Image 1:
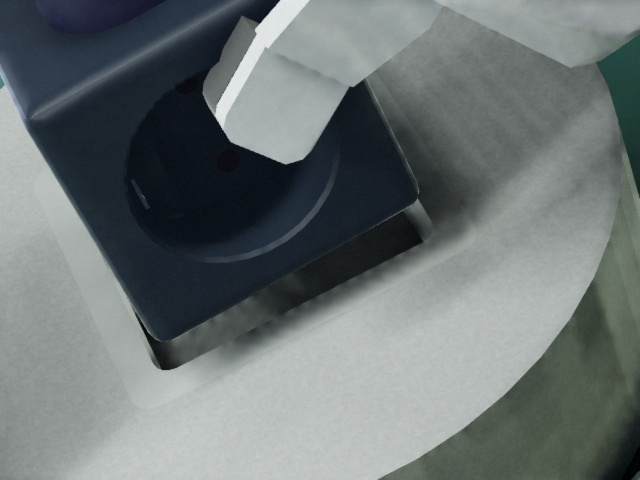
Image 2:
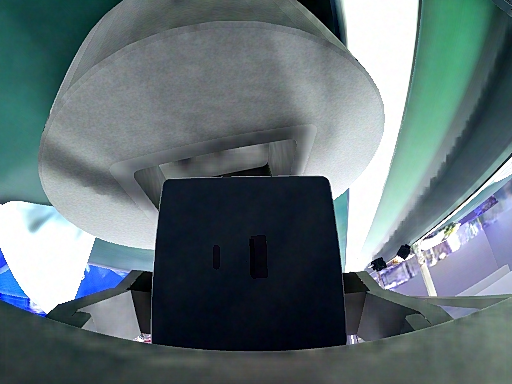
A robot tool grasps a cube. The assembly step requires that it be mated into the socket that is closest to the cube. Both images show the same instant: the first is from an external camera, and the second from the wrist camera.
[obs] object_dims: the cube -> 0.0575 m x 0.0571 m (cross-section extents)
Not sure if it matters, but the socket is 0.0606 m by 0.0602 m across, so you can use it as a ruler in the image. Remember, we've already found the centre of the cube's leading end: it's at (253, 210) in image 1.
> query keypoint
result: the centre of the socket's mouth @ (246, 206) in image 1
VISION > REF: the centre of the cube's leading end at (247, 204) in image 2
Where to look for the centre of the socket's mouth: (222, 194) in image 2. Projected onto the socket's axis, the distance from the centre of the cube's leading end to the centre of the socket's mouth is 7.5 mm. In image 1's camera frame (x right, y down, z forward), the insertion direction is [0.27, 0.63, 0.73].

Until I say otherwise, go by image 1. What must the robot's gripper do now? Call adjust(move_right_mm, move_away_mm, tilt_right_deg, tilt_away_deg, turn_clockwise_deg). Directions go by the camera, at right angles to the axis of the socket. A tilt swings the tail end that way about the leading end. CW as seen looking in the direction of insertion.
adjust(-1.0, 9.3, 3, -12, 1)
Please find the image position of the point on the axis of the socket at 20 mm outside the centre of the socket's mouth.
(216, 140)
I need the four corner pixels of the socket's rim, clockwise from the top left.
(66, 183), (326, 52), (441, 232), (159, 376)
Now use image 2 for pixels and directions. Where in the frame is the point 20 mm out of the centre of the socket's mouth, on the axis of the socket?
(231, 237)
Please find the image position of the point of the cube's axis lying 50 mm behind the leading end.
(249, 326)
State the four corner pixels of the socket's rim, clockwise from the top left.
(129, 171), (298, 137), (281, 208), (174, 231)
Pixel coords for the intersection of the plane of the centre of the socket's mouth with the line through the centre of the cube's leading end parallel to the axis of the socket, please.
(243, 189)
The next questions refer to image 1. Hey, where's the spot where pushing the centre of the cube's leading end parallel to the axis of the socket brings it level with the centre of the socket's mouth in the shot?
(265, 235)
